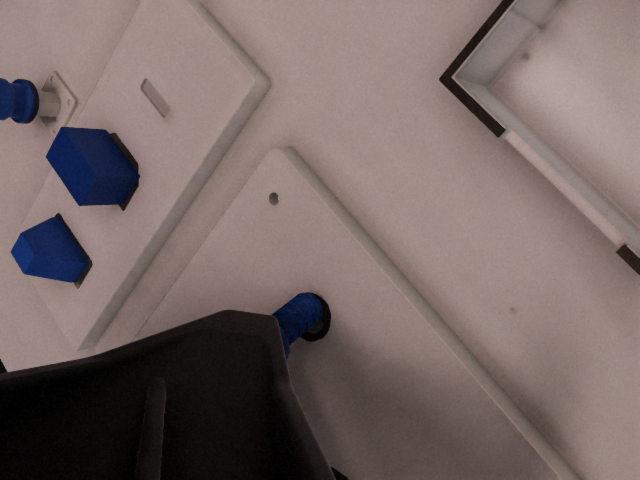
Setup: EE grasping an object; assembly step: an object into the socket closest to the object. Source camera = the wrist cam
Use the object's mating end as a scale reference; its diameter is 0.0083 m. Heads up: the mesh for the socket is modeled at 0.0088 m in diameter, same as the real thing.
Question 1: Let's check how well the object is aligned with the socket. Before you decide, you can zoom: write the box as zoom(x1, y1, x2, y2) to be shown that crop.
zoom(250, 250, 360, 360)
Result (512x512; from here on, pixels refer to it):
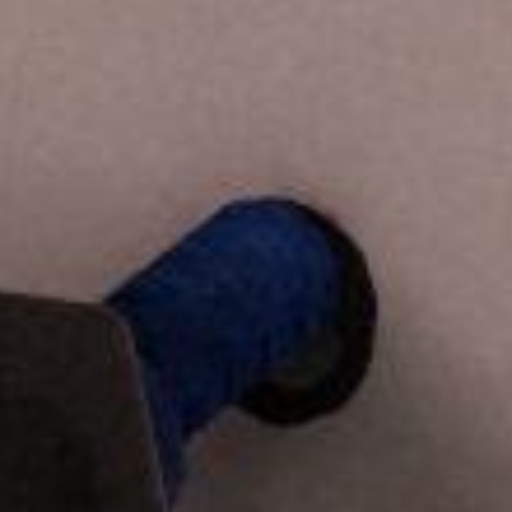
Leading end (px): (272, 266)
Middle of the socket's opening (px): (279, 312)
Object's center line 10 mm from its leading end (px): (178, 342)
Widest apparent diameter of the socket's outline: 162 px
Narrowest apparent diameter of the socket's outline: 128 px
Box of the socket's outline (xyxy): [215, 232, 345, 390]
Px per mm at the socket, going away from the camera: 14.6
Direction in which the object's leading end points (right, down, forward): [0.47, -0.31, 0.83]
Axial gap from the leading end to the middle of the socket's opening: 2.3 mm
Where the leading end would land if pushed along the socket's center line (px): (297, 259)
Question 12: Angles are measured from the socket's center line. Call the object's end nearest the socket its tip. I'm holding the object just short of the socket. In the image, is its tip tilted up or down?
Up
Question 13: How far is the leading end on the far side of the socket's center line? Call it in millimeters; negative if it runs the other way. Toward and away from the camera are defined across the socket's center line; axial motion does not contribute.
-2.1
